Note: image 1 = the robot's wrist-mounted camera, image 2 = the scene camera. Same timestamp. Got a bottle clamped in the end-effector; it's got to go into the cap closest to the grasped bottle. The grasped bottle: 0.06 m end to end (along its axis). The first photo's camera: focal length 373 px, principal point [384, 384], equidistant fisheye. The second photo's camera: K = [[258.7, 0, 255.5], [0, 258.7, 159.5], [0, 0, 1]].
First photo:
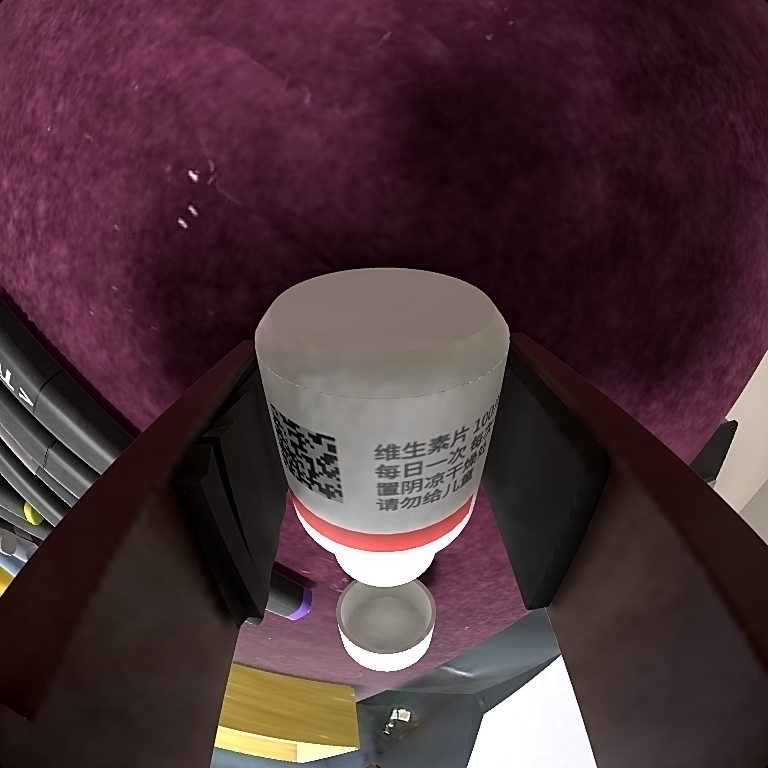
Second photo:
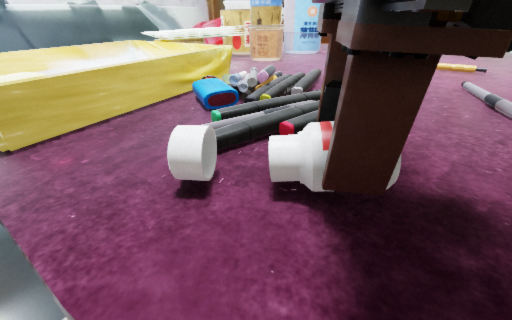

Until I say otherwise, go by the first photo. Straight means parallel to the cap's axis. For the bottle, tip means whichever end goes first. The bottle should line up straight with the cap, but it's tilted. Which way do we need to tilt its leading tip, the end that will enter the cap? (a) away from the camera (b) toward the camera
b
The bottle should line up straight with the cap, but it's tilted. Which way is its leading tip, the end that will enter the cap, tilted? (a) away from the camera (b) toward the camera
a
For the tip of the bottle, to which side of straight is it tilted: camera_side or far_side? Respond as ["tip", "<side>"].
["tip", "far_side"]
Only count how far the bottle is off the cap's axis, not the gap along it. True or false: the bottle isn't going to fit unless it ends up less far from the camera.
True
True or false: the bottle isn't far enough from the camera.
False
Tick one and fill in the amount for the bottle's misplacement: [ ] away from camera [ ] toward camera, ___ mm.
Away from camera, 1.7 mm
